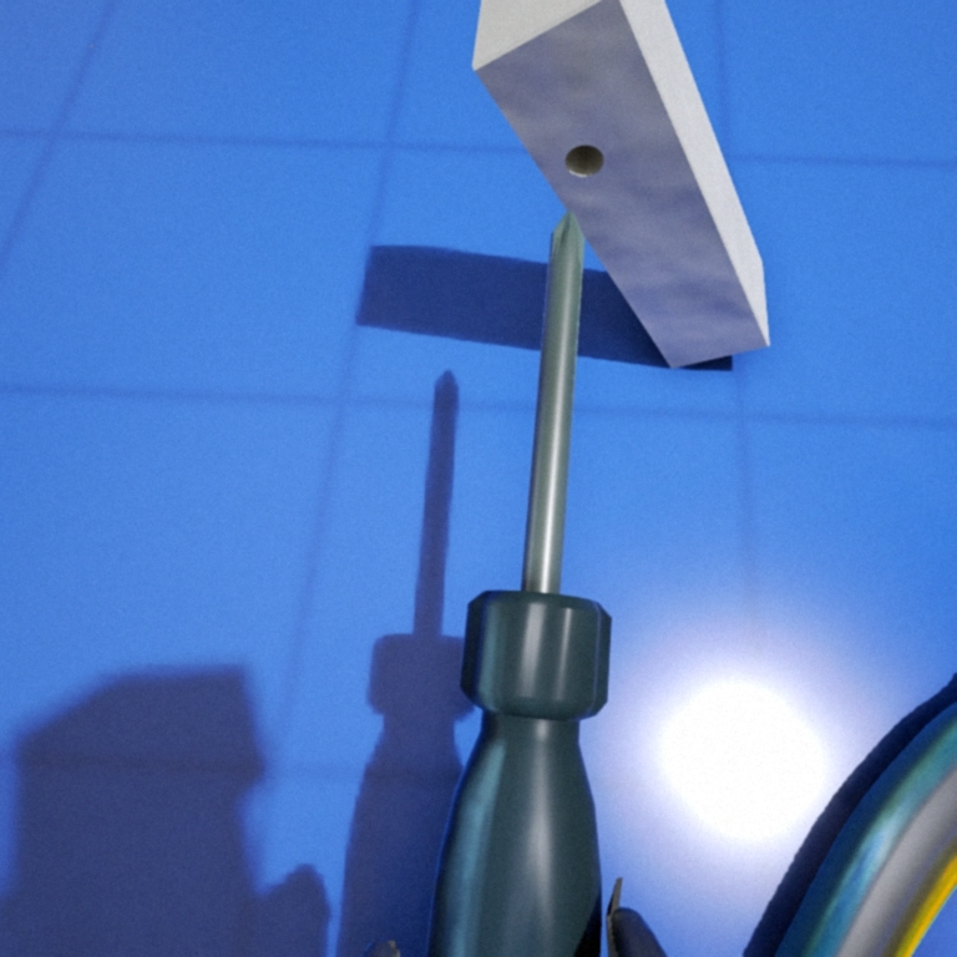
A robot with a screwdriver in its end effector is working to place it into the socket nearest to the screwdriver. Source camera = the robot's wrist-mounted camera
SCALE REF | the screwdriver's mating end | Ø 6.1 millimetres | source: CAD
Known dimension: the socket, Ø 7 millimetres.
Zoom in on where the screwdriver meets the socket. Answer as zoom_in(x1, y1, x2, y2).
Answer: zoom_in(400, 110, 670, 380)
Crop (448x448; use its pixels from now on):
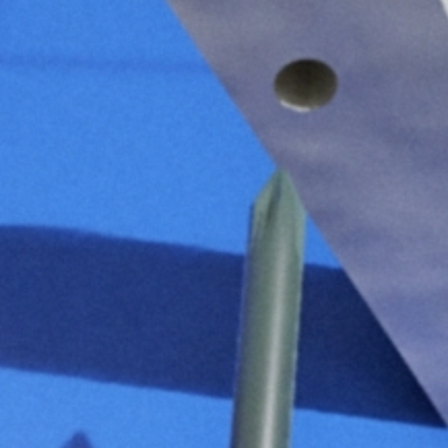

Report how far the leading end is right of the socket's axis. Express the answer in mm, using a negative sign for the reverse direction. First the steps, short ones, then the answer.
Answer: Leading end at (280, 171), socket at (305, 85)
Gap along the axis ≈ 9.7 mm
Pushed straight in, it lands at (284, 105)
Its miss has a component of 20.2 px left
Scale that way ≈ 9.1 px/mm
Offset = 20.2 / 9.1 = 2.2 mm
Answer: -2.2

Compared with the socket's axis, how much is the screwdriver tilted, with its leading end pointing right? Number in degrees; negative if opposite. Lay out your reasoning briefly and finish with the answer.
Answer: Leading end at (280, 171)
20 mm back along its center line: (268, 337)
If it were straight, that would be at (272, 321)
The difference has a component of 4.0 px left
At about 9.77 px/mm, that's 4.0 / 9.77 = 0.4 mm
Its tail end leans asin(0.4 / 20) = 1° that way, so its leading end points right
Answer: 1

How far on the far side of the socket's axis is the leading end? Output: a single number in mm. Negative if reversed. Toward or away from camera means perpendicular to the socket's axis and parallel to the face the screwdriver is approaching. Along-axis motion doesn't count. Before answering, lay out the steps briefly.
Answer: Leading end at (280, 171), socket at (305, 85)
Gap along the axis ≈ 9.7 mm
Pushed straight in, it lands at (284, 105)
Its miss has a component of 20.0 px away from the camera
Scale that way ≈ 7.36 px/mm
Offset = 20.0 / 7.36 = 2.7 mm
Answer: 2.7

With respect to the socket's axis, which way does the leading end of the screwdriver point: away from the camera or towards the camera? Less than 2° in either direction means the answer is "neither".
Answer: Towards

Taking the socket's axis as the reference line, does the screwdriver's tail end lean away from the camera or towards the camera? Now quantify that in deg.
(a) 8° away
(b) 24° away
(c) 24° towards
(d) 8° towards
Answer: a

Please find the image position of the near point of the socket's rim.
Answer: (307, 58)

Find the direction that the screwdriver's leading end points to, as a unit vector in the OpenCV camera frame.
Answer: [0.10, -0.96, 0.26]
